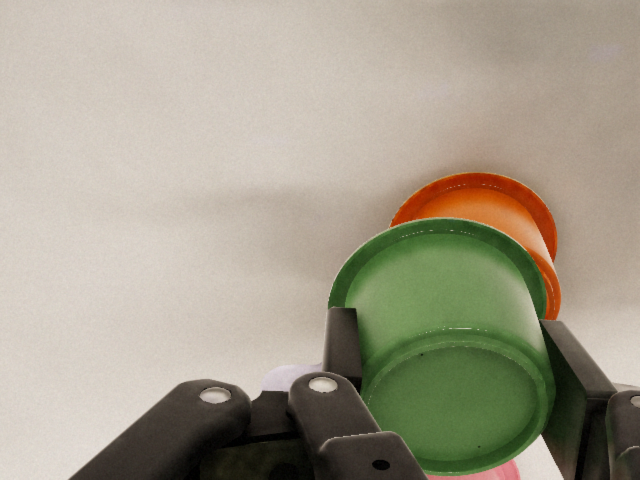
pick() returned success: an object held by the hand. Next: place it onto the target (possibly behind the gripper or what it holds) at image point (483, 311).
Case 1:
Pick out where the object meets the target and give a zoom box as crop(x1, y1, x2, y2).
crop(200, 100, 580, 480)
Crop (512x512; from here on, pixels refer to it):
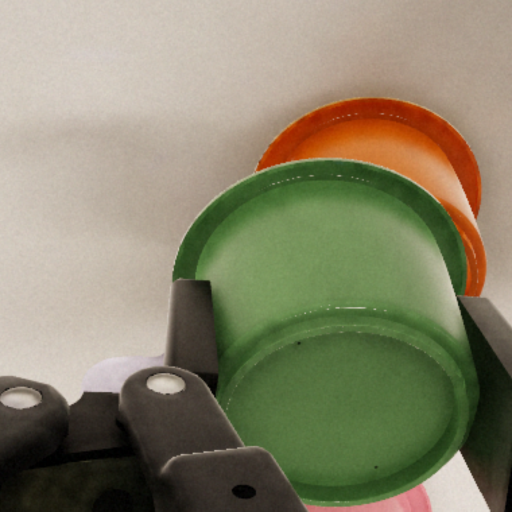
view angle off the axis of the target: 37°
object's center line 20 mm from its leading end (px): (329, 350)
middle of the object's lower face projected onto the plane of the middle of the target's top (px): (314, 264)
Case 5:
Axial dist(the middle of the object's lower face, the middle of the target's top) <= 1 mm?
no
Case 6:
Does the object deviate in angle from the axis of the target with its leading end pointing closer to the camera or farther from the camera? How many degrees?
1° closer
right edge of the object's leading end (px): (464, 255)
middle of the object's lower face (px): (316, 280)
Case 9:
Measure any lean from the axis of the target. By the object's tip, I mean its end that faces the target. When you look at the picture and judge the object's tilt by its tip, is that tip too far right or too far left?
The tip is too far left.
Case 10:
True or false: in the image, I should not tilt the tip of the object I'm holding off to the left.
True
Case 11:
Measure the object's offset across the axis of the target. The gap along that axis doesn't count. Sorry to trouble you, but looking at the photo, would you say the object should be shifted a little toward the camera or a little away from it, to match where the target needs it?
away
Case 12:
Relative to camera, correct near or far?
Far
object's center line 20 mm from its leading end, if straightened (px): (325, 349)
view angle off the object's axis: 37°
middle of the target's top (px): (382, 284)
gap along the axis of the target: 5 mm
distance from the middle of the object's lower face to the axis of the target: 14 mm
